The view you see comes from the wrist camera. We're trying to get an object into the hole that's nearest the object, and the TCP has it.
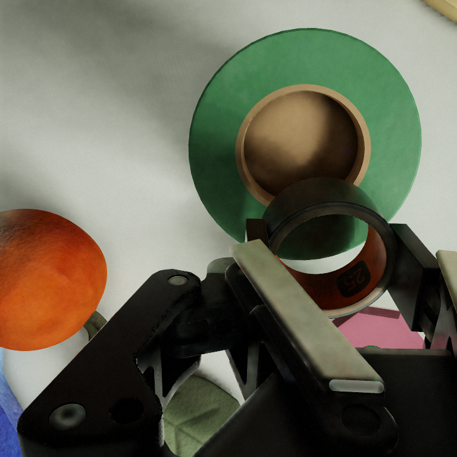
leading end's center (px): [318, 232]
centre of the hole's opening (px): [302, 152]
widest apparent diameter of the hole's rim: 124 px
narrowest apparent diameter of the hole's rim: 118 px
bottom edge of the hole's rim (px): [299, 211]
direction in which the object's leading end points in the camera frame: [0.02, -0.42, 0.91]
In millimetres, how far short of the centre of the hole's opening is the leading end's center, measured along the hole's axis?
Unclear when looking along the axis: roughly 0 to 12 mm. A side view would settle it.
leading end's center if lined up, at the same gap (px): [303, 155]
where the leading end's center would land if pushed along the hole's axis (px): [316, 226]
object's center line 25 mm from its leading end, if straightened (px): [325, 254]
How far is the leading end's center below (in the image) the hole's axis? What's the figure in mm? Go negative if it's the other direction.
29.8
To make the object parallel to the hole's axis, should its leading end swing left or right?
right
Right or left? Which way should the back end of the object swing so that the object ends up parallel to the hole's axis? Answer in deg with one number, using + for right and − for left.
-5
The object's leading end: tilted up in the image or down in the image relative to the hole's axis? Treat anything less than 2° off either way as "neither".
up
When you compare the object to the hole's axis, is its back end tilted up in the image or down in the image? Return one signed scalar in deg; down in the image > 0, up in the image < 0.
8
